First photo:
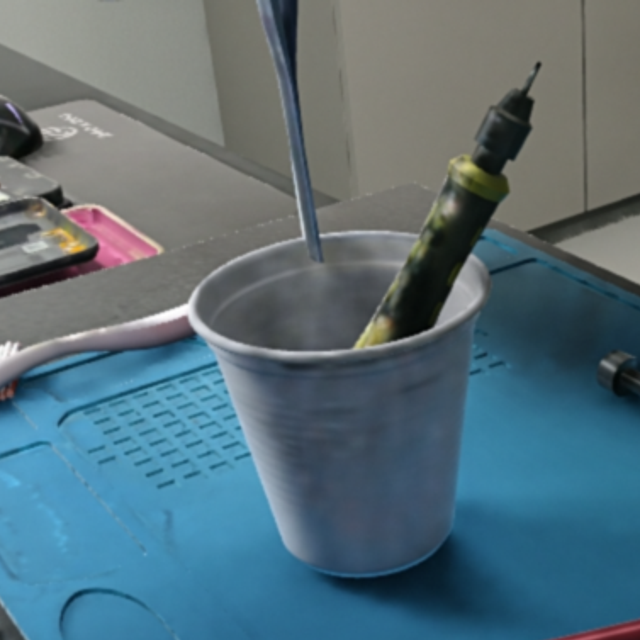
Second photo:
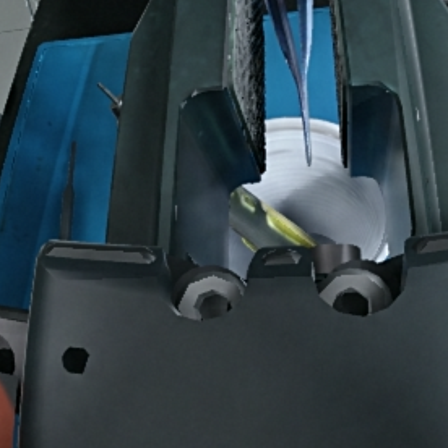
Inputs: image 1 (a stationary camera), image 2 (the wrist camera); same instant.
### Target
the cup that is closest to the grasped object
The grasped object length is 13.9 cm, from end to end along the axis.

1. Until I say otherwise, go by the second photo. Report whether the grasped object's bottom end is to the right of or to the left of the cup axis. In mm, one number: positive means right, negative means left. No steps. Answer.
+9.6
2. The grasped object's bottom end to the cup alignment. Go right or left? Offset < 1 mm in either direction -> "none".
left
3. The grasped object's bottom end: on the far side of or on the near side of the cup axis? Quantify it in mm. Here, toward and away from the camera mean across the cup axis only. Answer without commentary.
far side, 8.3 mm
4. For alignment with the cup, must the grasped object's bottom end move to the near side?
yes
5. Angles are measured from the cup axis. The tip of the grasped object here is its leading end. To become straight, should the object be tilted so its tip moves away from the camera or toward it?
It should be tilted so its tip moves toward the camera.
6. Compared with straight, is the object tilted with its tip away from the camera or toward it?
It's tilted with its tip away from the camera.
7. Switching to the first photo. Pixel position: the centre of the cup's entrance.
(339, 287)
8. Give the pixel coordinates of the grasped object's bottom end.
(314, 258)
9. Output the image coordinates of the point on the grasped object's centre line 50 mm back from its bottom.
(278, 20)
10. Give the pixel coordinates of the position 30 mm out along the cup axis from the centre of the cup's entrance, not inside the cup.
(325, 159)
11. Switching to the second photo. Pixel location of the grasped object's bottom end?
(309, 155)
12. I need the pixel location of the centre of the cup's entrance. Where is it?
(284, 203)
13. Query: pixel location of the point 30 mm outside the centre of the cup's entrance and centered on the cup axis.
(273, 148)
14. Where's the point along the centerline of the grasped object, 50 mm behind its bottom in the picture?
(297, 45)
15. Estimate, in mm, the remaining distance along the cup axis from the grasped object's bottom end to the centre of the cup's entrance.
12.2 mm
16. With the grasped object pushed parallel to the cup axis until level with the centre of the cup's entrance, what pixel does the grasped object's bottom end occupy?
(312, 177)
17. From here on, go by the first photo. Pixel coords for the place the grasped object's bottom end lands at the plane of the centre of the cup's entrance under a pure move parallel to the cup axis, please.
(320, 310)
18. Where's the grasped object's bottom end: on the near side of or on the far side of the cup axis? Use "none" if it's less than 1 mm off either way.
near side
